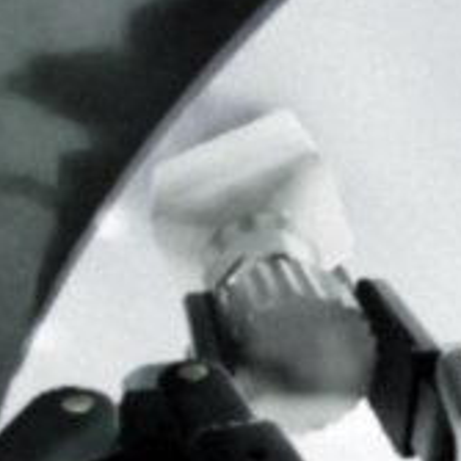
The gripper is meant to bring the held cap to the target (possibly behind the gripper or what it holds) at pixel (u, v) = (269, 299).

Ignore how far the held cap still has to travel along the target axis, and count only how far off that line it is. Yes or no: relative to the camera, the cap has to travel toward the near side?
No

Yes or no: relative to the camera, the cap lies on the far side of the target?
No

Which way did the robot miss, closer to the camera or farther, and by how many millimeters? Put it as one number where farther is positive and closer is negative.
-4.5 mm

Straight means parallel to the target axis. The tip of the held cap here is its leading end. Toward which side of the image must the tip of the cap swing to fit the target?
Right
